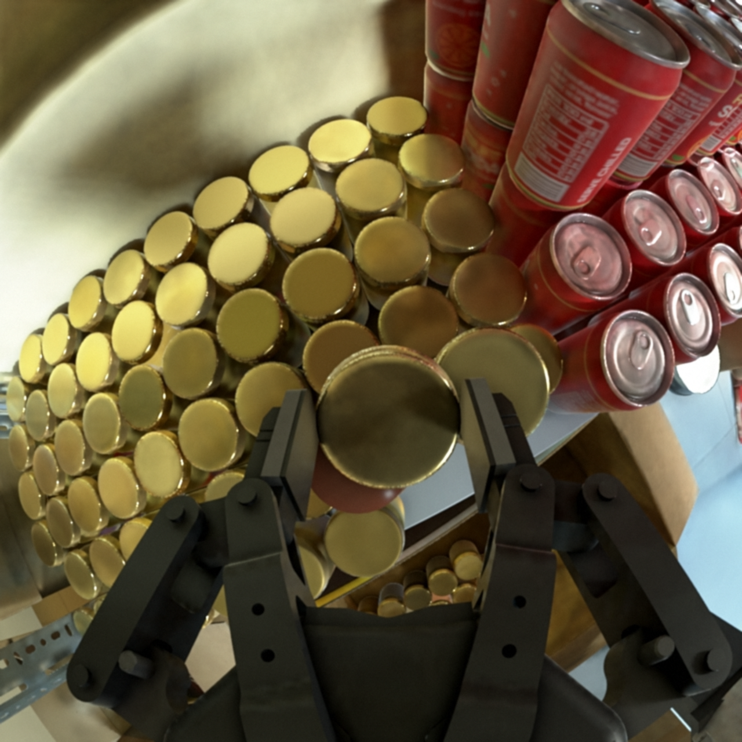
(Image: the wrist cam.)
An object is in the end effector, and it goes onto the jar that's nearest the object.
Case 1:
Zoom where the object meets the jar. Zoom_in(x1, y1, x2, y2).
zoom_in(180, 230, 560, 610)
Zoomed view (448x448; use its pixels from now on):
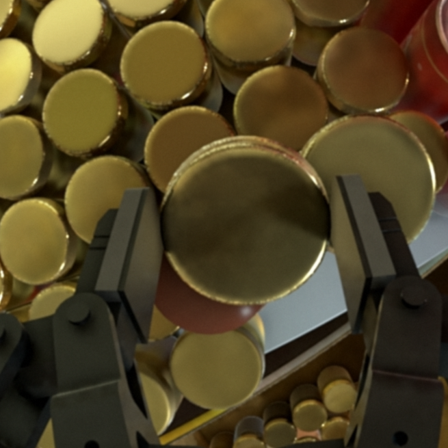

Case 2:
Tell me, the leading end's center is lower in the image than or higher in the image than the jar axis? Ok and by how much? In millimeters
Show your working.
Leading end at (245, 219), jar at (206, 273)
Gap along the axis ≈ 10.9 mm
Pushed straight on, it lands at (247, 218)
Its miss has a component of 54.8 px up in the image
Scale that way ≈ 3.0 px/mm
Offset = 54.8 / 3.0 = 18.3 mm
Final answer: Higher, 18.3 mm

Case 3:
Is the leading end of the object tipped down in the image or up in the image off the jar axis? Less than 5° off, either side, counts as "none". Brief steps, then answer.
Leading end at (245, 219)
10 mm back along its center line: (245, 230)
If it were straight, that would be at (244, 219)
The difference has a component of 10.6 px down in the image
At about 3.54 px/mm, that's 10.6 / 3.54 = 3.0 mm
Its back end leans asin(3.0 / 10) = 17° that way, so its leading end points up in the image
Final answer: Up
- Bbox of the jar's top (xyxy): [144, 209, 270, 334]
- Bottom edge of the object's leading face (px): (245, 293)
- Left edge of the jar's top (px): (143, 271)
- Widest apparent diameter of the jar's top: 129 px
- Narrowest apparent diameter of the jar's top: 123 px
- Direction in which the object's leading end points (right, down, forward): [0.05, -0.20, 0.98]
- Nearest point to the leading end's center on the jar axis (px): (201, 278)
